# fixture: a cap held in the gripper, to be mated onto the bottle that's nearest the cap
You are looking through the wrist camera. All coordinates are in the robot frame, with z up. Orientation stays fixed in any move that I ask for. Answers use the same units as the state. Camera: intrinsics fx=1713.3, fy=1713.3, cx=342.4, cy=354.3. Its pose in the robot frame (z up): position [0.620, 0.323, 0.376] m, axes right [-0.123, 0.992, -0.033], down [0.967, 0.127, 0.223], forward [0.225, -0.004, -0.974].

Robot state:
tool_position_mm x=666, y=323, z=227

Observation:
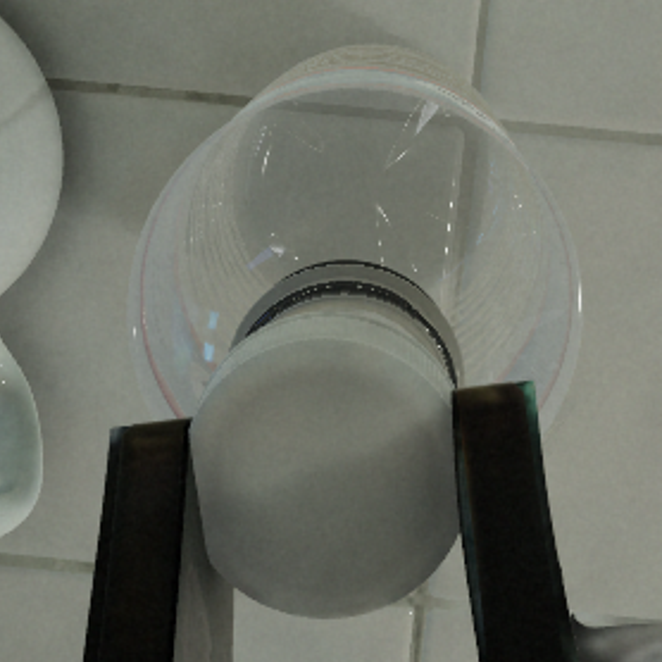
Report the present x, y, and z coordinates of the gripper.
x=666, y=323, z=227
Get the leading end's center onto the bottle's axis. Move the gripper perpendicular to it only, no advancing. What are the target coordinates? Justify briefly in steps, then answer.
Now at x=666, y=323, z=227
Move by x=3, y=1, z=0
x: 666 + 3 = 669
y: 323 + 1 = 324
z: 227 + 0 = 227
Final answer: x=669, y=324, z=227
